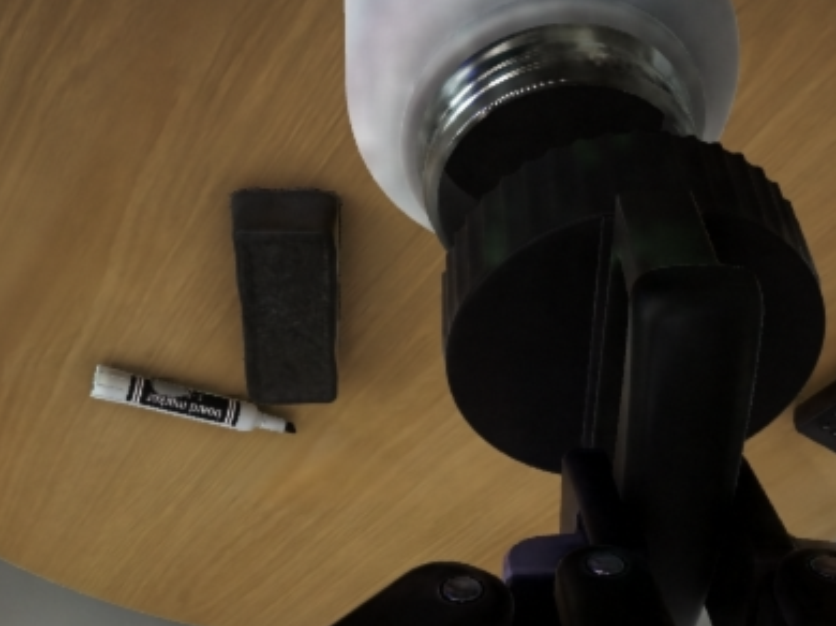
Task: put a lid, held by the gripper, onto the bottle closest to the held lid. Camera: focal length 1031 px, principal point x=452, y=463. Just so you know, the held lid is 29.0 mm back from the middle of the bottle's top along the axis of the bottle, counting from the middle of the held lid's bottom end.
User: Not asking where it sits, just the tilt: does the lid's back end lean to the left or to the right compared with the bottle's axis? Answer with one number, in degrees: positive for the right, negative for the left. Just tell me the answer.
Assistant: -2.0

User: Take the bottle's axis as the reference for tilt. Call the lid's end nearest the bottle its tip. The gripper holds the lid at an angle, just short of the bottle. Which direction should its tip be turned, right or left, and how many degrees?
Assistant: Left, 2.0 degrees

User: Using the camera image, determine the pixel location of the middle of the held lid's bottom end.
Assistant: x=618, y=285

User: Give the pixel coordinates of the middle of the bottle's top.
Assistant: x=563, y=198

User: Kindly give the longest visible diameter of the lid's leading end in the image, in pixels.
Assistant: 365 px

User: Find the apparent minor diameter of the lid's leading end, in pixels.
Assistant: 274 px

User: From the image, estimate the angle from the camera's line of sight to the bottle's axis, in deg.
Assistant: 40.3°

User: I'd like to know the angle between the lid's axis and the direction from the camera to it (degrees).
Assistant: 41.2°

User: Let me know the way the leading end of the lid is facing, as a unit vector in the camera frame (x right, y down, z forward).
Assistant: [-0.01, -0.77, 0.64]

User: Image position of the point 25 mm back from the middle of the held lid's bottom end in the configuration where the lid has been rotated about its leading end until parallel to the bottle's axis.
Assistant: x=640, y=383

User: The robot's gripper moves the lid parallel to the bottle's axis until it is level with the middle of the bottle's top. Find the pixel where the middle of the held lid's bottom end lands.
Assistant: x=595, y=189

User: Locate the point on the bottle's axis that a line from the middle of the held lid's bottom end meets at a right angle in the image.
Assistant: x=583, y=295
